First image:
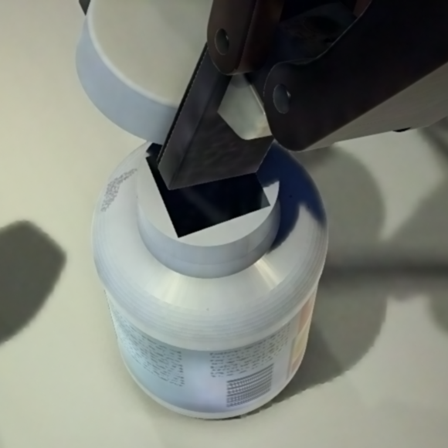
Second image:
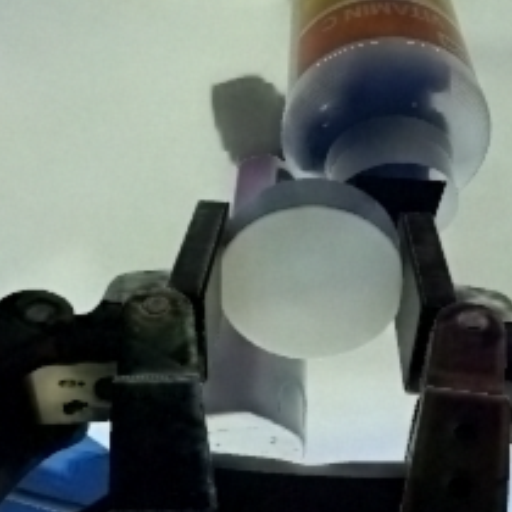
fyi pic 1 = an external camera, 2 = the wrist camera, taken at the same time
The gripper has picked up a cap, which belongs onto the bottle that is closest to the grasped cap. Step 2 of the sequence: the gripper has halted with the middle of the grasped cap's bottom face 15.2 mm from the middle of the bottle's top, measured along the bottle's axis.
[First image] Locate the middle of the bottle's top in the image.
[207, 181]
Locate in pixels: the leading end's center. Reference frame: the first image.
[167, 72]
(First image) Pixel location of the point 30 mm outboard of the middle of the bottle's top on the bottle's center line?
[204, 106]
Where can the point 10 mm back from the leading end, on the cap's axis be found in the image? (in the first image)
[180, 39]
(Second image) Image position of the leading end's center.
[311, 258]
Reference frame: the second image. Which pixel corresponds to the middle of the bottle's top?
[394, 209]
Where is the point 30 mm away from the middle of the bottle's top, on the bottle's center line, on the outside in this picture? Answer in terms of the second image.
[404, 314]
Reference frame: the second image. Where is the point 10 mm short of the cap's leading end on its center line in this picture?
[310, 282]
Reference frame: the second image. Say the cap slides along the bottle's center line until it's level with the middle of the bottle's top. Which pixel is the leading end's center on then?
[312, 207]
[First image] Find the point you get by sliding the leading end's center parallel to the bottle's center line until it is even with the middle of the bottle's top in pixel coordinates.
[170, 111]
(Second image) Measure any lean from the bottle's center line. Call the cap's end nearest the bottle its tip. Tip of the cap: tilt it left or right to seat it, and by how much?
Right by 2°
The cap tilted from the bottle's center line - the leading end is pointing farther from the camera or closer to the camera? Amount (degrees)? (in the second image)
21° farther
